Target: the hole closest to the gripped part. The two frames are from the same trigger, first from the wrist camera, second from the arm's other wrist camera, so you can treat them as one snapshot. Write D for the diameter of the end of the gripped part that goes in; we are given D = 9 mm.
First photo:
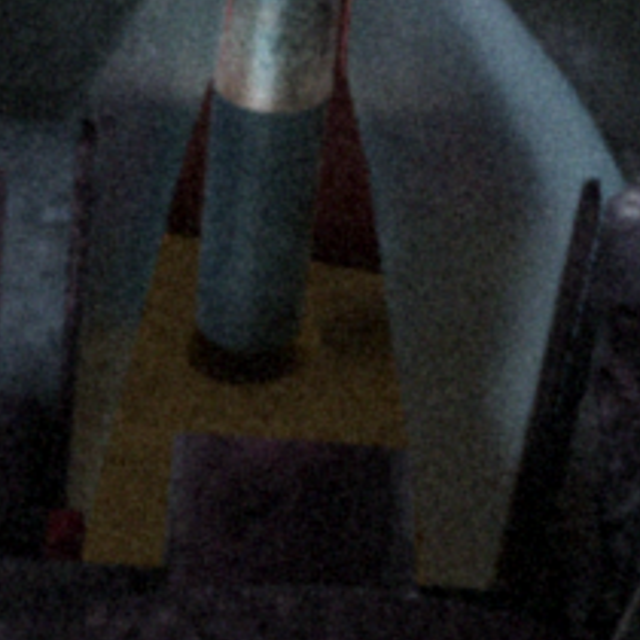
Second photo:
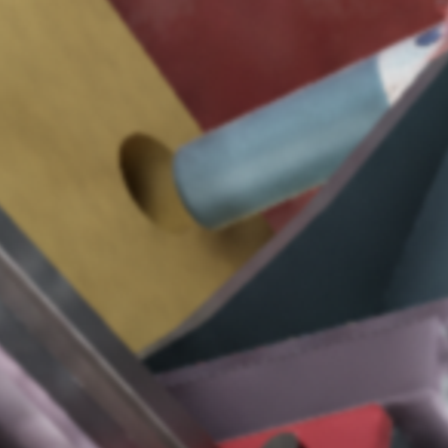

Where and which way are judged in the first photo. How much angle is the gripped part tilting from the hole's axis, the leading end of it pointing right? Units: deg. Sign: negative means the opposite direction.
-11
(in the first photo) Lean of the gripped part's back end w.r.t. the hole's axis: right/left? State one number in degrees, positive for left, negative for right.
-11
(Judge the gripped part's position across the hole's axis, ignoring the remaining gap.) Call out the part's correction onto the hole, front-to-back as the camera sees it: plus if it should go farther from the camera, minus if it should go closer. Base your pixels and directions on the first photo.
+4.0 mm
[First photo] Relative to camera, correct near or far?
Far
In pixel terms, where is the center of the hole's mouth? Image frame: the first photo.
[252, 344]
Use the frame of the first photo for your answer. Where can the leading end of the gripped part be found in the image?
[248, 327]
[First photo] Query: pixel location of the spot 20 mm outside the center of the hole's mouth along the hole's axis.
[227, 136]
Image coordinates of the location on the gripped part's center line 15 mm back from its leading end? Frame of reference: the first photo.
[263, 166]
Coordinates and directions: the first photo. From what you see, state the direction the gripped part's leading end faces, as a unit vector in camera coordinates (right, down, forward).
[-0.10, 0.89, 0.45]
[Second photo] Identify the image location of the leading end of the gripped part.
[192, 190]
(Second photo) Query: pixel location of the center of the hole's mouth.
[159, 183]
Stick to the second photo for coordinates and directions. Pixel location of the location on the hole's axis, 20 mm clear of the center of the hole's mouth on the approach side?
[319, 79]
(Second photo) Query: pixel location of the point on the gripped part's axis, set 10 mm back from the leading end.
[285, 148]
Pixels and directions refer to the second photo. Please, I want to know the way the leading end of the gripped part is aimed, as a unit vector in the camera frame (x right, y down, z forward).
[-0.89, 0.42, 0.17]
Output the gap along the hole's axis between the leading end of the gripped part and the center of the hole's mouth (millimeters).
4.5 mm
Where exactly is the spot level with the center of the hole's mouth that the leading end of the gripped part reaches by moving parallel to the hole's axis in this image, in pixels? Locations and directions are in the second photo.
[157, 213]
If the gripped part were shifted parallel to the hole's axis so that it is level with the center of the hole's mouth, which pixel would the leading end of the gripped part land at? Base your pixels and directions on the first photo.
[253, 373]
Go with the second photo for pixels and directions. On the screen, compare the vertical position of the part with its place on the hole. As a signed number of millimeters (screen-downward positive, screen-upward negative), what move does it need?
-2.3 mm
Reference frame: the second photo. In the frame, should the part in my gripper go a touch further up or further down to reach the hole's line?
up
